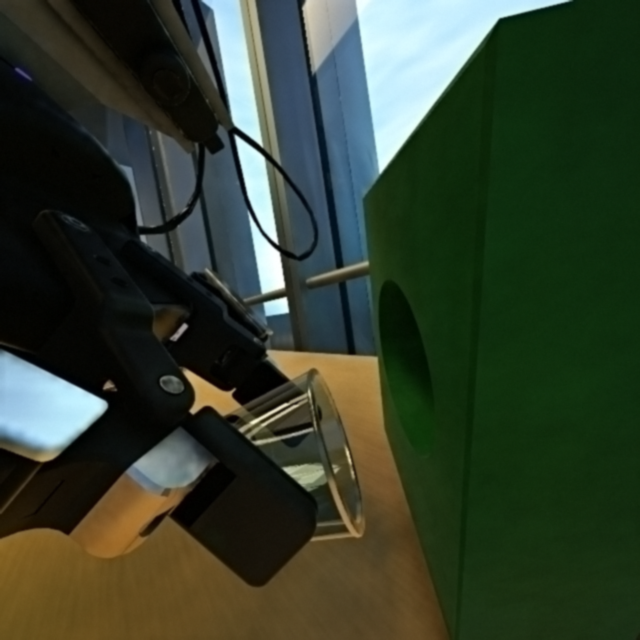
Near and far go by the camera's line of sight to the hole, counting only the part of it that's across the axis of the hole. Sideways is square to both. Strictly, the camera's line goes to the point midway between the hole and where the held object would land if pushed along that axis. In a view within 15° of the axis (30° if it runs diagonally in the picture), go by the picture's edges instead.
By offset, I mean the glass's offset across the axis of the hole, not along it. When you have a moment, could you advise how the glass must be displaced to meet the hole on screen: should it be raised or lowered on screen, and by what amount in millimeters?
Raised, 21.3 mm
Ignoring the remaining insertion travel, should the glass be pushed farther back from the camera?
No.
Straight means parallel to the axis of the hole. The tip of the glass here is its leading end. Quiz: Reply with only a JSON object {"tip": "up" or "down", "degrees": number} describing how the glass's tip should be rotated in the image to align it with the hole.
{"tip": "down", "degrees": 12}
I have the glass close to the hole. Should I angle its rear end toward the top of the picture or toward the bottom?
Top
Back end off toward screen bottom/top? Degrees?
Toward screen bottom, 12°
